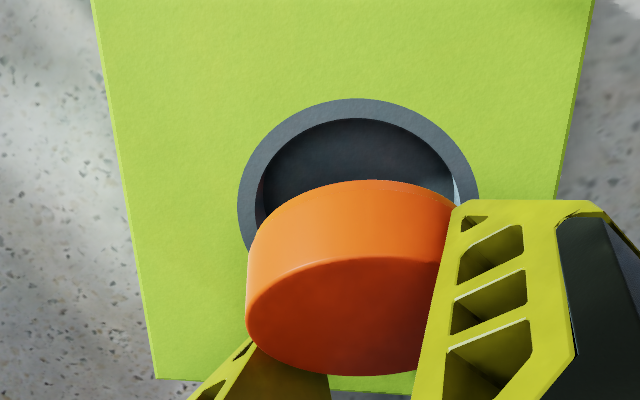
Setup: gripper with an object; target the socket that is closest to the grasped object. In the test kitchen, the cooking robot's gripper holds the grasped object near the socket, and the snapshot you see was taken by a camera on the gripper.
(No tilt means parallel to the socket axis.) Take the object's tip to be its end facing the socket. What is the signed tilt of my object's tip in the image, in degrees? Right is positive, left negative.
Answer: -6°
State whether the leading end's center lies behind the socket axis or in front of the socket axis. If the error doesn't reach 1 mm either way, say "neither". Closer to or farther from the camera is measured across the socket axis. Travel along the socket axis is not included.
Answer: behind
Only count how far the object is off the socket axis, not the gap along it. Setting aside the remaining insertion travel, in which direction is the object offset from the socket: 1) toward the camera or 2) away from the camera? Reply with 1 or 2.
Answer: 2
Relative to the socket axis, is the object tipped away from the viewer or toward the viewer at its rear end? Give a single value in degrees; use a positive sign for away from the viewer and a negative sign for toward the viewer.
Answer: 24
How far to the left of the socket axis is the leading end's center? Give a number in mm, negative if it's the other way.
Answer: -2.1
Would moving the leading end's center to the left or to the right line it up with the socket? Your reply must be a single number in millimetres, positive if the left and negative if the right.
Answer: 2.1
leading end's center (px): (362, 254)
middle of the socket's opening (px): (355, 218)
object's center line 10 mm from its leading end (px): (365, 292)
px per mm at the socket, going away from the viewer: 3.5
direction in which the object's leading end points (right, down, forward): [-0.01, -0.75, 0.66]
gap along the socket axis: 15.6 mm
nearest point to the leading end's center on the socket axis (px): (353, 248)
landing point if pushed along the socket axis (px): (363, 223)
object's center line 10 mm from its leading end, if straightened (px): (361, 278)
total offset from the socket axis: 2.6 mm
